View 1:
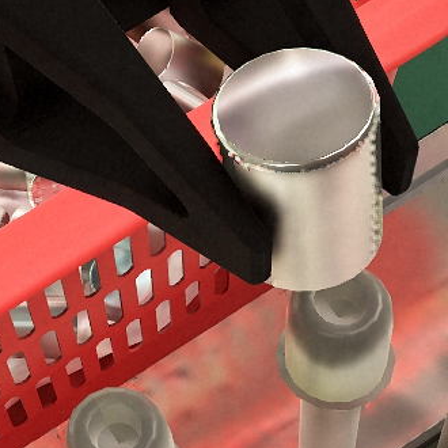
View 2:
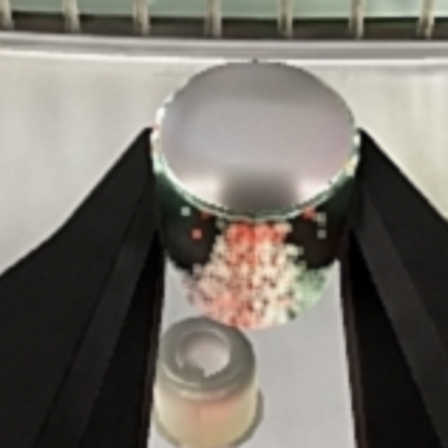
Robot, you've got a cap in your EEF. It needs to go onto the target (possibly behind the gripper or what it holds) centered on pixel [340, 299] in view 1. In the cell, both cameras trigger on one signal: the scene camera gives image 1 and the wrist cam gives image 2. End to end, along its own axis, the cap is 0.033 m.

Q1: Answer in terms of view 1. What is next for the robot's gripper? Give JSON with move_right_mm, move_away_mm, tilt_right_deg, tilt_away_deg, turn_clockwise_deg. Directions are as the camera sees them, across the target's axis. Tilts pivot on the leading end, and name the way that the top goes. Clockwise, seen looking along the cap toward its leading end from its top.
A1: {"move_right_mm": 6.6, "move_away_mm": 5.3, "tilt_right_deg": 4, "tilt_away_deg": -6, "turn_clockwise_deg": 0}
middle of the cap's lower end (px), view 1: (305, 229)
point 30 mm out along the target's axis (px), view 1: (345, 219)
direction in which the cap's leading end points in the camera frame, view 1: [0.23, 0.60, 0.77]
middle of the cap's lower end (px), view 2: (252, 253)
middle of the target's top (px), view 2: (202, 352)
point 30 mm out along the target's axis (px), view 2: (197, 268)
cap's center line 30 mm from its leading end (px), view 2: (255, 141)
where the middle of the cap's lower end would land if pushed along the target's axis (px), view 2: (248, 353)
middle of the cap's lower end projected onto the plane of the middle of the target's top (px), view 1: (304, 322)
